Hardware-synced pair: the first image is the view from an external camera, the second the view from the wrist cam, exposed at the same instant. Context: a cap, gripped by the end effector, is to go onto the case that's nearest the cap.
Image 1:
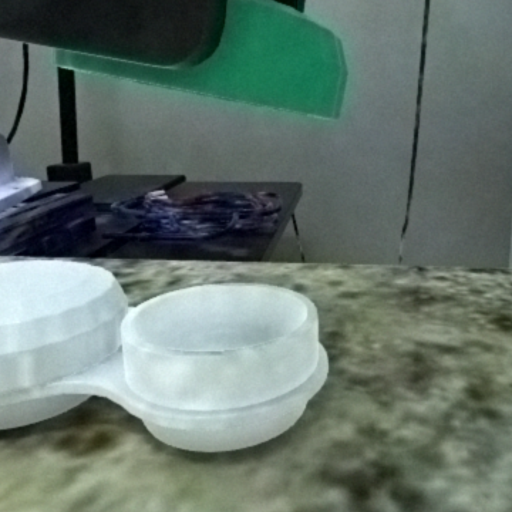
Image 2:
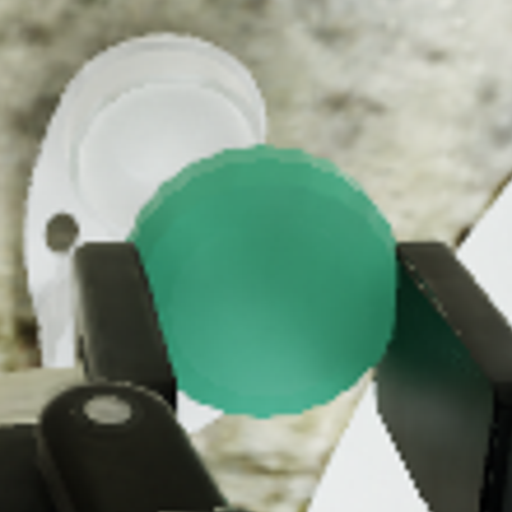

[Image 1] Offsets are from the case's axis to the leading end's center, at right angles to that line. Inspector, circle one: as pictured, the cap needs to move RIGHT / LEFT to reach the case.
Right
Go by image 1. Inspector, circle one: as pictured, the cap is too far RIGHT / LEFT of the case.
Left
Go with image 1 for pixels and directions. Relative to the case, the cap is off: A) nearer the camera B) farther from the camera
A
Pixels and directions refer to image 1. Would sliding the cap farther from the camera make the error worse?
No
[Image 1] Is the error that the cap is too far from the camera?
No
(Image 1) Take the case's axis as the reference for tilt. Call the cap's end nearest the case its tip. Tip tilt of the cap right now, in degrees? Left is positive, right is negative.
+11°
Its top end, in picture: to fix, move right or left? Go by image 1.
left
